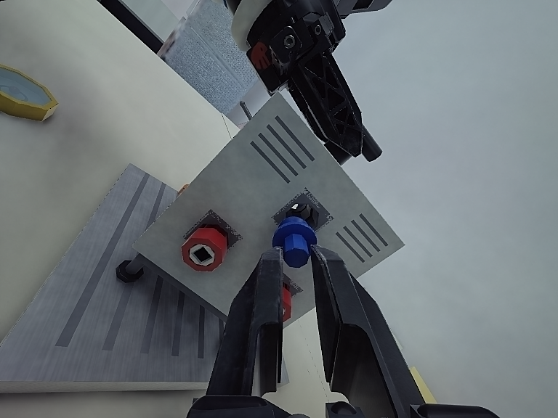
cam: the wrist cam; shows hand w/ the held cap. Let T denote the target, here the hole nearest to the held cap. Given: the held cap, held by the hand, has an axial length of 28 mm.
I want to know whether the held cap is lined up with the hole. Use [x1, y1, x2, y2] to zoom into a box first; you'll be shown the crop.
[240, 190, 340, 290]
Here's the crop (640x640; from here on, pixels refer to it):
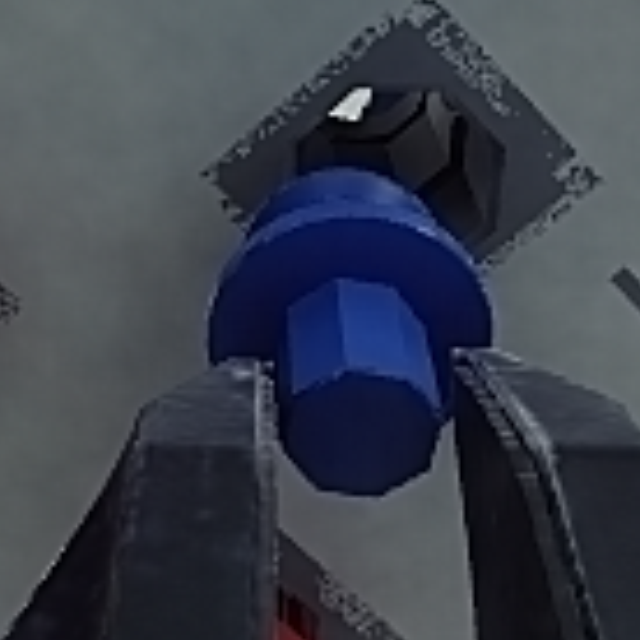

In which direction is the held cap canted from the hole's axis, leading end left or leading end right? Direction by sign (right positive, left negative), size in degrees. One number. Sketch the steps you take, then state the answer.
Leading end at (338, 249)
20 mm back along its center line: (354, 373)
If it were straight, that would be at (358, 366)
The difference has a component of 5.8 px left
At about 13.04 px/mm, that's 5.8 / 13.04 = 0.4 mm
Its back end leans asin(0.4 / 20) = 1° that way, so its leading end points right
=> 1
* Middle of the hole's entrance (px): (392, 184)
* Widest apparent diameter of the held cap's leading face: 189 px
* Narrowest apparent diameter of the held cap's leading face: 166 px
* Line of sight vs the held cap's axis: 28 deg
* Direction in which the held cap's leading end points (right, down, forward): [0.00, -0.38, 0.92]
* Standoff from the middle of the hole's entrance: 7.6 mm
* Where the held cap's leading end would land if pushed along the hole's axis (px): (332, 214)
